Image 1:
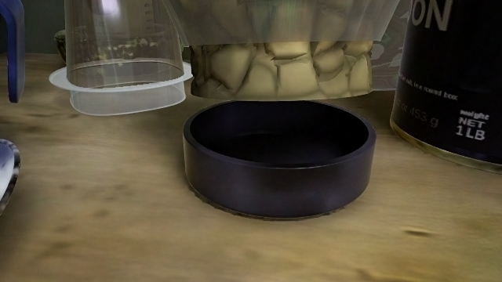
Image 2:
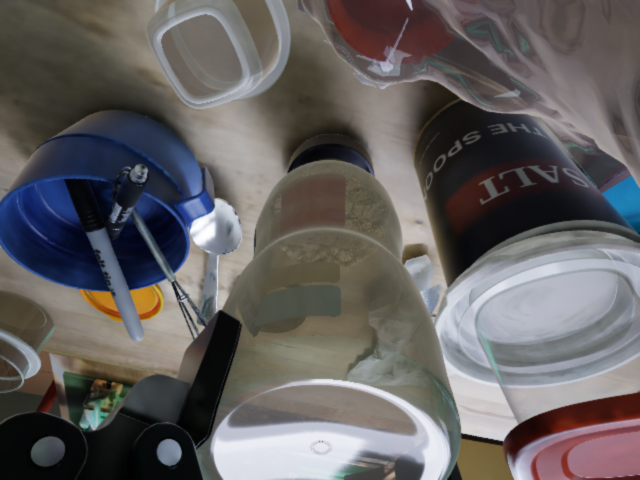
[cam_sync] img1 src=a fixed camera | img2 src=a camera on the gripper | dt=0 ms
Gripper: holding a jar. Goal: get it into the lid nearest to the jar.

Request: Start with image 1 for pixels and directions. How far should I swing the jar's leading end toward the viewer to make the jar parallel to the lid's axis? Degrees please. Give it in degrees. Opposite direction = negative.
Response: -10.3

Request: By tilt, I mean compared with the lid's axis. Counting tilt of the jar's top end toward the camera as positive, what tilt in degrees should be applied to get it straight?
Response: 10.3°

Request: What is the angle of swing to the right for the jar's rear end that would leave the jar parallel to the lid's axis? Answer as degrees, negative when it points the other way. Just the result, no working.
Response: +2.4

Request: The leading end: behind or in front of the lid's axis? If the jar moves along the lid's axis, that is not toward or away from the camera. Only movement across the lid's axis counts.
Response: In front

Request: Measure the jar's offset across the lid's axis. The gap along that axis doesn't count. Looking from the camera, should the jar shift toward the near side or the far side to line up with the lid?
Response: Far side
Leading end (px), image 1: [280, 90]
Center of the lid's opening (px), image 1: [278, 124]
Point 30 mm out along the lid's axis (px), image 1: [281, 34]
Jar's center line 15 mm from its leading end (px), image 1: [280, 42]
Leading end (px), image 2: [329, 197]
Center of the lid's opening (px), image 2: [330, 184]
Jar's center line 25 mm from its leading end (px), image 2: [329, 212]
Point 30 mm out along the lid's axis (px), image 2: [330, 208]
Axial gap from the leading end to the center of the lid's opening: 13 mm
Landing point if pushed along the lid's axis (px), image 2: [330, 187]
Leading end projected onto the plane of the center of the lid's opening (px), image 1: [278, 127]

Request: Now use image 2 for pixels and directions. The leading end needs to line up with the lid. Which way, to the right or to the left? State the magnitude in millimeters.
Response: 0 mm
